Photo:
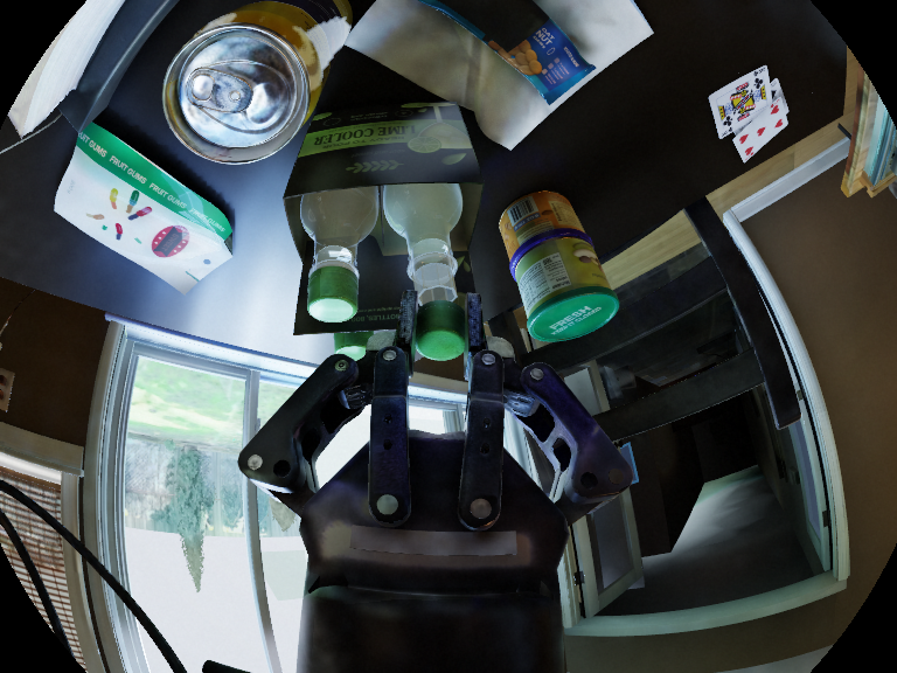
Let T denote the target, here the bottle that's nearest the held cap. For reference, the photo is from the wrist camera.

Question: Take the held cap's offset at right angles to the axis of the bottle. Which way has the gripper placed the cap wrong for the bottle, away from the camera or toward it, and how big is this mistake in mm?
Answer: Away from the camera, 8.2 mm.

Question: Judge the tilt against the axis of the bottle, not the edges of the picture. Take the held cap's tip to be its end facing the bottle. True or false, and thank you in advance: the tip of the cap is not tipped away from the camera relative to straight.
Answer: False

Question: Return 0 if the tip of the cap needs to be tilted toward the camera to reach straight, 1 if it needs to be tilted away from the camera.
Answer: 0

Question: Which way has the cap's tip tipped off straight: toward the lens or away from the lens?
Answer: Away from the lens, by 15°.

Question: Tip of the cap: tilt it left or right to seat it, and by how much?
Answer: Left by 8°
